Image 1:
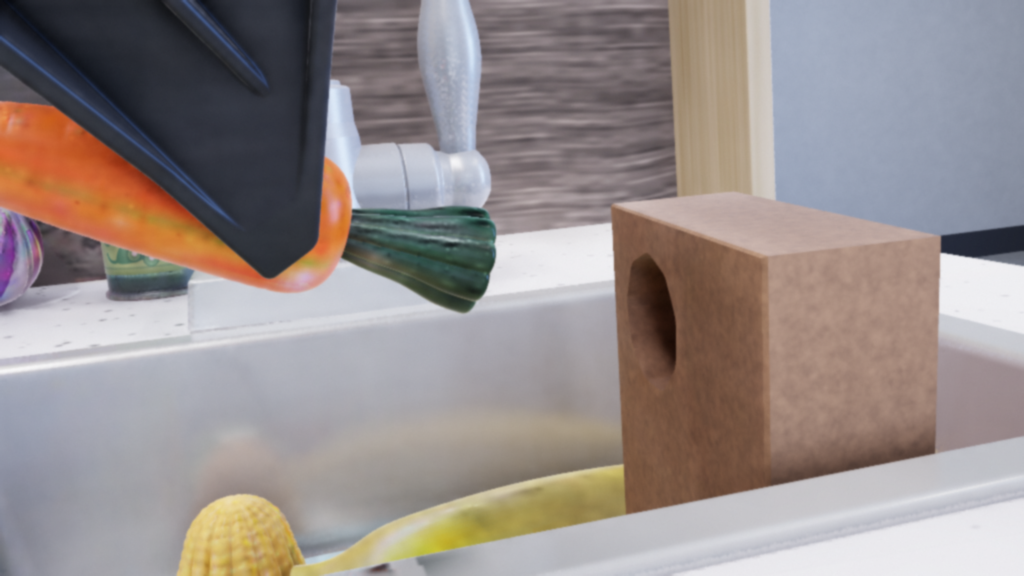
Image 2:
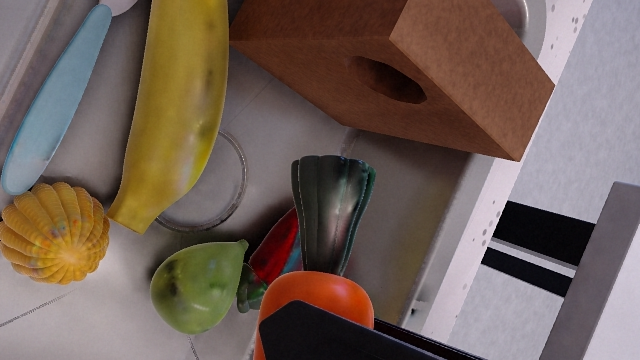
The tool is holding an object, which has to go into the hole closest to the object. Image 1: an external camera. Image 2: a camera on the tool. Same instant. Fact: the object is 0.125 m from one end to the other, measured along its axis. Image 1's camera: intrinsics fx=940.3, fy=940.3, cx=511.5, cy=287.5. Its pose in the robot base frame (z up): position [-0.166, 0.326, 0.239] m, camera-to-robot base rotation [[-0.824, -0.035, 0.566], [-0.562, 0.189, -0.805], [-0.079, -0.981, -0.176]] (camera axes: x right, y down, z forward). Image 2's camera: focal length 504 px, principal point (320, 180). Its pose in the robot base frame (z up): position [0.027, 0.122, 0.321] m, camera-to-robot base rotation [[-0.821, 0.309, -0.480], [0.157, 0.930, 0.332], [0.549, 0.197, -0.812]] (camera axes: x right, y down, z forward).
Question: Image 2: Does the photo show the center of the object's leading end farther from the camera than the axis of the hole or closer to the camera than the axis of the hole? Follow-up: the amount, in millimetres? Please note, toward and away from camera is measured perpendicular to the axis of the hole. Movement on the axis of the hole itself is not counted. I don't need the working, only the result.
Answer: closer, 19.8 mm
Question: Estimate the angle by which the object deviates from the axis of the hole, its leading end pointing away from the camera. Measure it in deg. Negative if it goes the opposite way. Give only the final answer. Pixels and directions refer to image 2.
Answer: 12
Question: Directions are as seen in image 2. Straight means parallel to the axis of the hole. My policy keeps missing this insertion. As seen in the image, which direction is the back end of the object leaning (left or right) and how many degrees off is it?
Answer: Right, 18 degrees
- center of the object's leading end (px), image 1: (477, 262)
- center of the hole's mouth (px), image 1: (650, 321)
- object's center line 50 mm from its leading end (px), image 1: (245, 208)
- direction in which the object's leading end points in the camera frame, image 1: [0.91, 0.20, 0.37]
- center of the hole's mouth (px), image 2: (384, 81)
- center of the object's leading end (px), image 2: (334, 164)
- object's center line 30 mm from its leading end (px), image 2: (319, 273)
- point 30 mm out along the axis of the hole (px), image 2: (342, 164)
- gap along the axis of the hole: 33.8 mm
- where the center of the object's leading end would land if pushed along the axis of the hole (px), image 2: (388, 57)
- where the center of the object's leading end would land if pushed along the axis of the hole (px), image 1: (625, 246)
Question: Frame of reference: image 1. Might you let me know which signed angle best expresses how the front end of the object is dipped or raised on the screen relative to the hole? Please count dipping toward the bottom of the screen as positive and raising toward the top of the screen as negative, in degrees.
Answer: +18°
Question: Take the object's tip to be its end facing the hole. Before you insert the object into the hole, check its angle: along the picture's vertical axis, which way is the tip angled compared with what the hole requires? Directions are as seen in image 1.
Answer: Down
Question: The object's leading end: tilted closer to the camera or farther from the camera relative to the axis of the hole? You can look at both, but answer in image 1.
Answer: farther
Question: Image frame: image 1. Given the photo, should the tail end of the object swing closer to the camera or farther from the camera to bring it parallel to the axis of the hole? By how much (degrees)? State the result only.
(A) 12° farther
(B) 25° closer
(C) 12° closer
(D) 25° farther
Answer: A
